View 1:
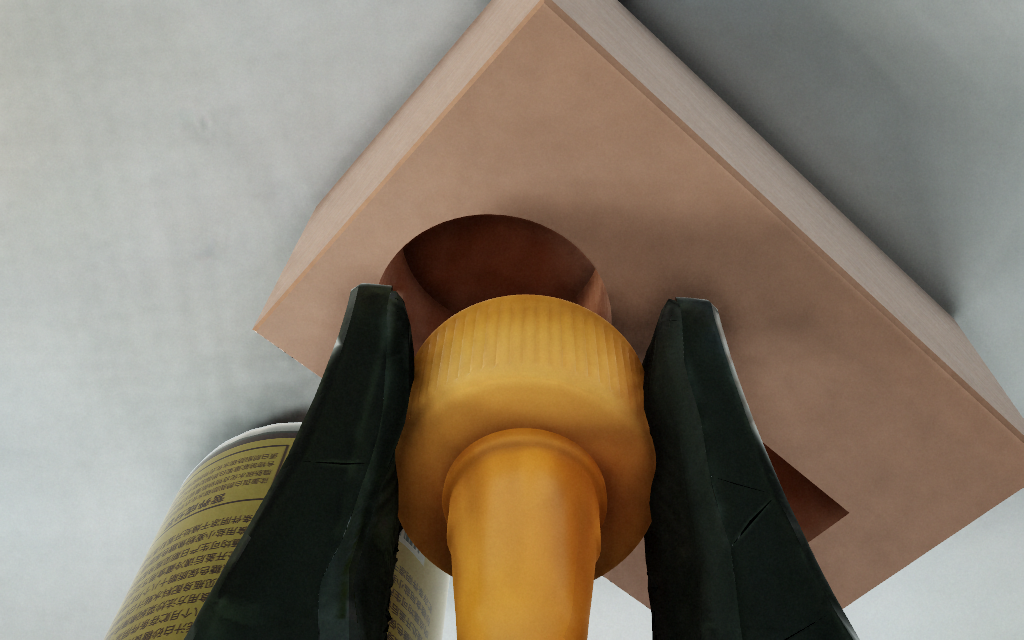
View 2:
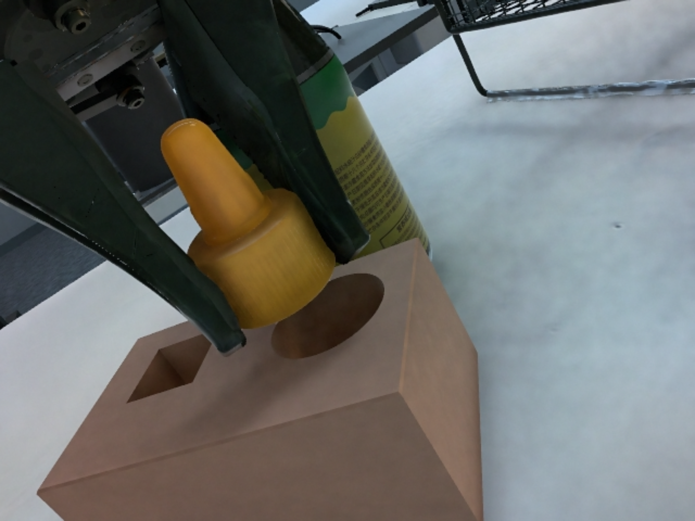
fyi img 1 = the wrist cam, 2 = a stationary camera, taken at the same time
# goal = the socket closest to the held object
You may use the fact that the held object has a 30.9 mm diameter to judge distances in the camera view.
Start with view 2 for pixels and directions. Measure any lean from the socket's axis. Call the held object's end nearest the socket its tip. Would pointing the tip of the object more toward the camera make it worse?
No
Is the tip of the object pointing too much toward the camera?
No
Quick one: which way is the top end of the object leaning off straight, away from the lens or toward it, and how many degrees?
Toward the lens, 4°
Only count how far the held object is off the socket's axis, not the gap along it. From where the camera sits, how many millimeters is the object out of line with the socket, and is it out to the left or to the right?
5.9 mm, to the left
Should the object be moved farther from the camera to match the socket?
No
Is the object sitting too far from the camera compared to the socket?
Yes
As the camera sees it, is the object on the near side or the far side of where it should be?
the far side
